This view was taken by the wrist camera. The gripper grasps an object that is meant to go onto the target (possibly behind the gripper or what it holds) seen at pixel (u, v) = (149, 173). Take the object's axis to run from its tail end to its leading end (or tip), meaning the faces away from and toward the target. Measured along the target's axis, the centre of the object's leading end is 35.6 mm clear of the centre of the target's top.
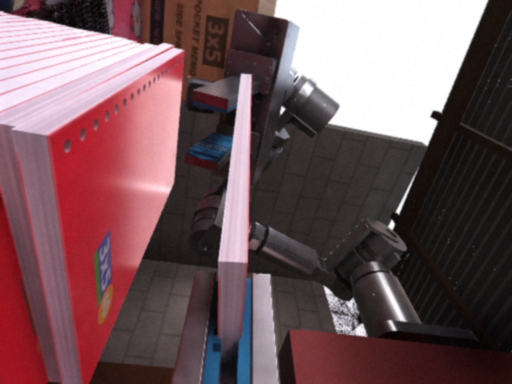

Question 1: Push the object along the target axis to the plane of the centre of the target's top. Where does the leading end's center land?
[147, 196]
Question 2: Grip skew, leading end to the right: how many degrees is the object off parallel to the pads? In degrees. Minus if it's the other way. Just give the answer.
-90
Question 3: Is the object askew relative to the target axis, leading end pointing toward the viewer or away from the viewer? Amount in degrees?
Away, 4°
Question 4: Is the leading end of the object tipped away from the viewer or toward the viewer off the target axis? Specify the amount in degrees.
Away, 4°
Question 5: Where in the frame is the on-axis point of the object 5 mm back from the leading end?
[242, 210]
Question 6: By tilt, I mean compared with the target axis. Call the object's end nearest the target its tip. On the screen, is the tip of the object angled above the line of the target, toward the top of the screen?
No
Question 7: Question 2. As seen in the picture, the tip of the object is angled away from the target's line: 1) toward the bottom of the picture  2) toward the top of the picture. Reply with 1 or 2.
1
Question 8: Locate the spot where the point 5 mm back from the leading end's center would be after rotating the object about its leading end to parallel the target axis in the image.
[242, 211]
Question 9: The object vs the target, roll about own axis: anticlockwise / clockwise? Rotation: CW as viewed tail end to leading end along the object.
Anticlockwise
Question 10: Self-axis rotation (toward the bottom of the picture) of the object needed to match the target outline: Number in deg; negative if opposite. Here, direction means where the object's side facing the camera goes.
-6
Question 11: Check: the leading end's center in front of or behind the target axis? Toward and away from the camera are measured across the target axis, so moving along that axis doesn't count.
Behind
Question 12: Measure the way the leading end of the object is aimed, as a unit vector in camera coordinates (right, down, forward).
[-1.00, -0.06, -0.05]
